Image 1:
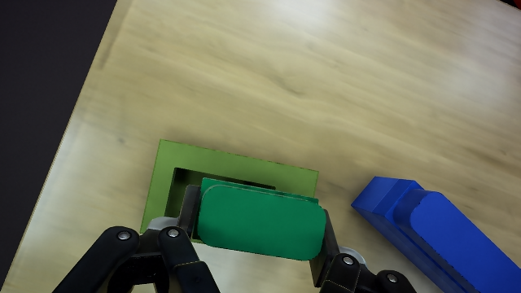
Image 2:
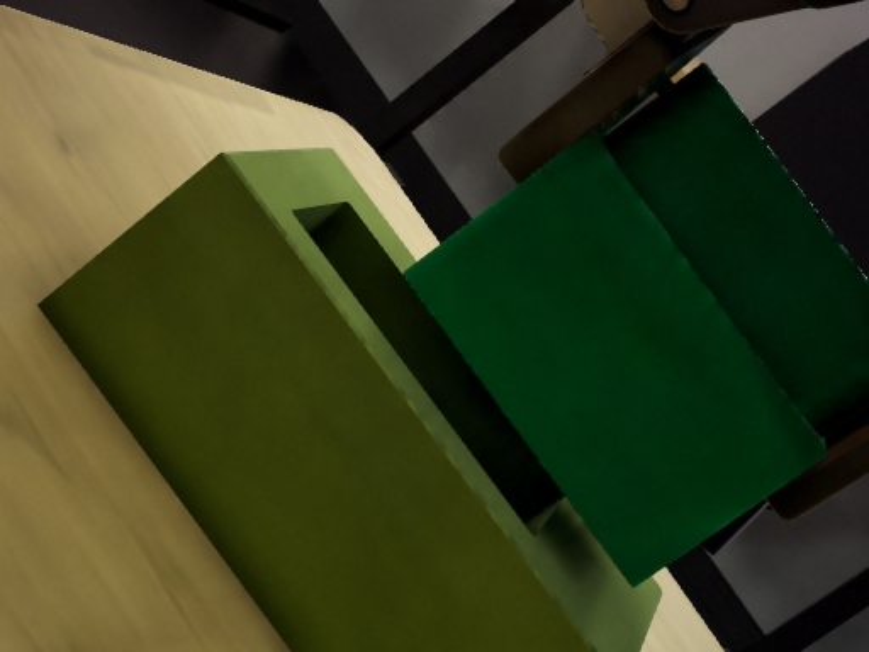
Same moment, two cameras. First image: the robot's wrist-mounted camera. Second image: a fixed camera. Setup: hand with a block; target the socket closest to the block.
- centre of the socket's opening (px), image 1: (220, 203)
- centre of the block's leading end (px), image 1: (248, 210)
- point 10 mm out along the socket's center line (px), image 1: (221, 205)
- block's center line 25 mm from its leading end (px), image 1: (253, 215)
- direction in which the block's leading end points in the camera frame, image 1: [-0.15, 0.07, 0.99]
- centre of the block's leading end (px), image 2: (529, 416)
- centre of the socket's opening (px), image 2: (435, 359)
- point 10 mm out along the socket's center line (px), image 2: (480, 324)
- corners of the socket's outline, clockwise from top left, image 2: (290, 210), (348, 201), (566, 494), (533, 537)
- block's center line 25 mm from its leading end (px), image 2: (649, 330)
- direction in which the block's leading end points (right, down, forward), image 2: [-0.78, 0.58, 0.21]
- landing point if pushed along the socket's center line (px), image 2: (495, 441)
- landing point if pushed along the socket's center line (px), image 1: (247, 209)
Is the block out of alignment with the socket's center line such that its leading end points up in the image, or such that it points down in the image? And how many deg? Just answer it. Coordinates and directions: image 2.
1° up
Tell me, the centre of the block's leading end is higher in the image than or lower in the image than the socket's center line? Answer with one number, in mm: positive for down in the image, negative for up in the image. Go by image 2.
17
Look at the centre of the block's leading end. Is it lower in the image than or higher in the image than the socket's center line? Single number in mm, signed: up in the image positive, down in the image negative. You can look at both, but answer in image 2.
-17
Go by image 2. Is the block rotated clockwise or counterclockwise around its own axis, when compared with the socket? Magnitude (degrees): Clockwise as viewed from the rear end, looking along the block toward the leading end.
1° counterclockwise
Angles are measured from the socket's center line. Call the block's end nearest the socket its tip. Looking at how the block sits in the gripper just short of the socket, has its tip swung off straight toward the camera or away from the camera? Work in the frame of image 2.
Its tip has swung 2° toward the camera.
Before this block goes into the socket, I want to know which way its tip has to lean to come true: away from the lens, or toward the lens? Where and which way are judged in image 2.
Away from the lens
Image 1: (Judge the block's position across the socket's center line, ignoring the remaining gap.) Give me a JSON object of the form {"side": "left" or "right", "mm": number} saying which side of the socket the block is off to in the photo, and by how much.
{"side": "right", "mm": 17}
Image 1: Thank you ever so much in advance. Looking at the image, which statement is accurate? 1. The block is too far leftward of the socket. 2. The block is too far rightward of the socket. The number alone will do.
2
